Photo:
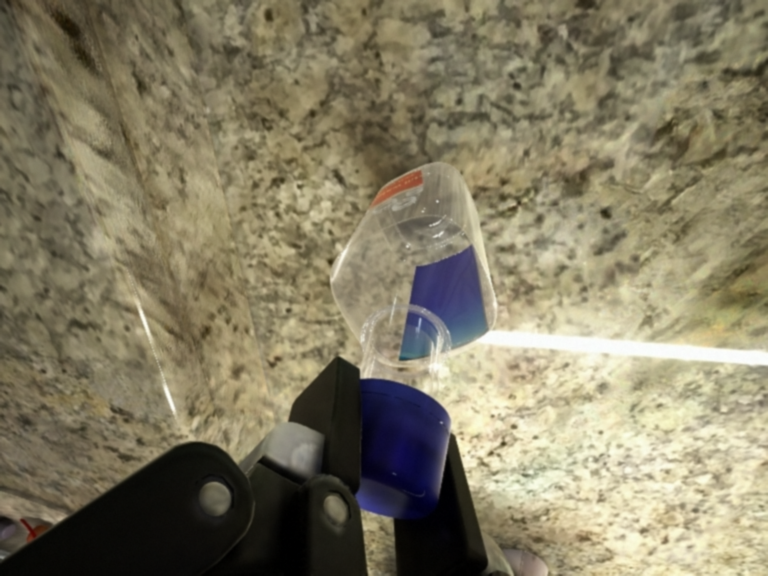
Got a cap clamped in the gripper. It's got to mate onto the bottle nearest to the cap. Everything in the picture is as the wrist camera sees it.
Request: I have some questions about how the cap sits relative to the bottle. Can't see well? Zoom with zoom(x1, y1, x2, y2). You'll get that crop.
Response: zoom(210, 290, 470, 550)
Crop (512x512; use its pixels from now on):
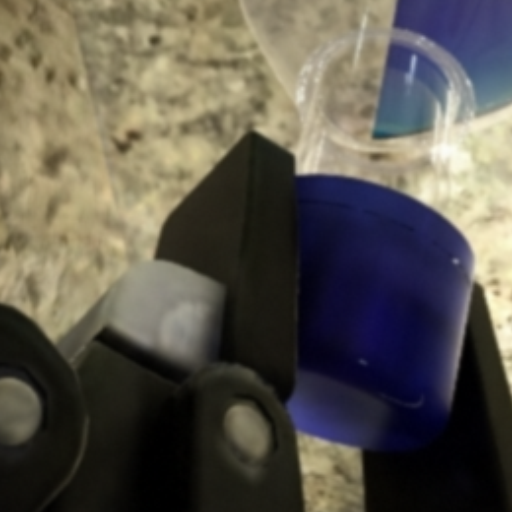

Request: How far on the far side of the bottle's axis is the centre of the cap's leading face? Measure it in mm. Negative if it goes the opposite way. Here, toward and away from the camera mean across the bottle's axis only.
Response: -4

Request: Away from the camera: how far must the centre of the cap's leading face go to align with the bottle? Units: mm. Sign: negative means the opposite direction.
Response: 4

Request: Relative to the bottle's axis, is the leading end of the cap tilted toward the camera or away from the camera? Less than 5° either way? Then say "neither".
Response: toward

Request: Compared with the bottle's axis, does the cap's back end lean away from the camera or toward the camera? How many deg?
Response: 17° away

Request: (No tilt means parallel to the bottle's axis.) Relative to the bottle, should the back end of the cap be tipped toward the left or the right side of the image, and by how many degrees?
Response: Toward the right side, 5 degrees

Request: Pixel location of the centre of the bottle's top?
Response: [369, 184]

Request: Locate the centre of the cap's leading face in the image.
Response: [361, 238]

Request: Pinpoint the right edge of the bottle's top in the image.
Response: [450, 199]

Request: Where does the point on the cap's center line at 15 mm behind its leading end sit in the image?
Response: [331, 348]

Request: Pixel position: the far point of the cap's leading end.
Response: [356, 285]

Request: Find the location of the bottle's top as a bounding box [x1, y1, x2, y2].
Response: [290, 119, 451, 242]

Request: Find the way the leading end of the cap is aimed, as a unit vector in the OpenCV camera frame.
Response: [0.27, -0.69, 0.68]

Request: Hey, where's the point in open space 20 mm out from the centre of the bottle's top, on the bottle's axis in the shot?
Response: [351, 287]

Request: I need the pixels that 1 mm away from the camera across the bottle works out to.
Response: 4.8

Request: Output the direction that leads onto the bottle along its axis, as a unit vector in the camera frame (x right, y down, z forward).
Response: [0.15, -0.47, 0.87]

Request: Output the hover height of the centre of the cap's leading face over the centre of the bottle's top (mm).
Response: 15

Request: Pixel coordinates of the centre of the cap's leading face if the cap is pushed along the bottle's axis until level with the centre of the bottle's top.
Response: [374, 166]

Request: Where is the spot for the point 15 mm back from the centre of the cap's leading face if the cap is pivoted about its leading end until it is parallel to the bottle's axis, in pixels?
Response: [345, 332]

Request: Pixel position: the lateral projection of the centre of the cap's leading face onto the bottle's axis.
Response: [357, 257]
